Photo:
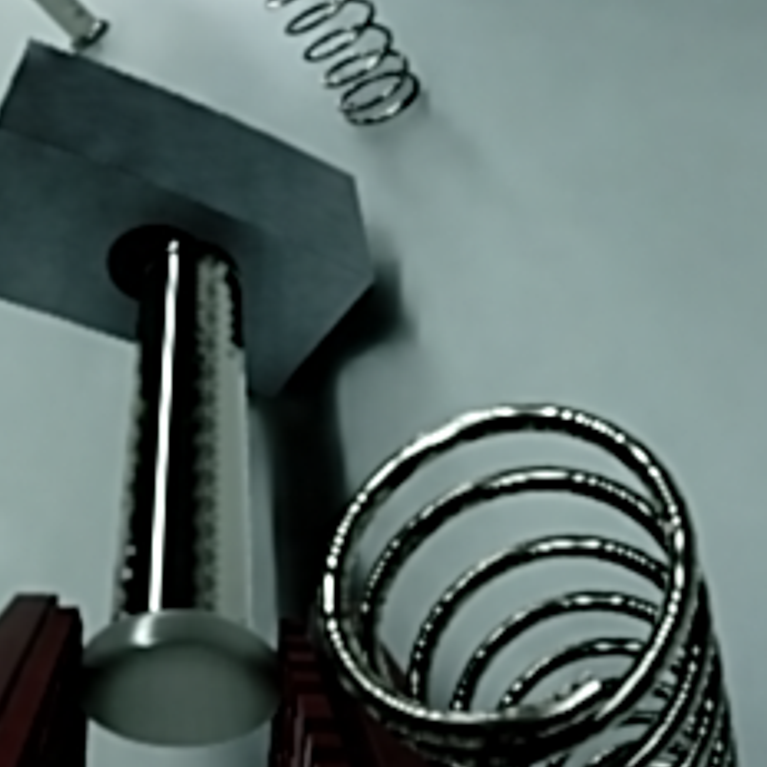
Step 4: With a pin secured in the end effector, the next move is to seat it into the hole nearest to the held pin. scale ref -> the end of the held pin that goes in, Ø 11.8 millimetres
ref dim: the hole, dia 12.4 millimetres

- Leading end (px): [191, 278]
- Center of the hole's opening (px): [157, 265]
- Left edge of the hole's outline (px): [106, 262]
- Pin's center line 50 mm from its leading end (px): [181, 605]
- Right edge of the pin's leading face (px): [240, 282]
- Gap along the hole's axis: 3 mm
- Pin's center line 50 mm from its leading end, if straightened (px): [173, 631]
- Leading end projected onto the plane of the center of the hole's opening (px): [191, 266]

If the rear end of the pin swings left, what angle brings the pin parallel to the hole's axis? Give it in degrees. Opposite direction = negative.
0

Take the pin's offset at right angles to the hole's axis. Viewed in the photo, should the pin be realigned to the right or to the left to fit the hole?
Left

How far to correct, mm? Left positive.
4 mm

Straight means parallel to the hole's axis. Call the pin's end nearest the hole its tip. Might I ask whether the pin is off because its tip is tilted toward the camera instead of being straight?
No

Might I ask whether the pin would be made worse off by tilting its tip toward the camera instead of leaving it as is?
No
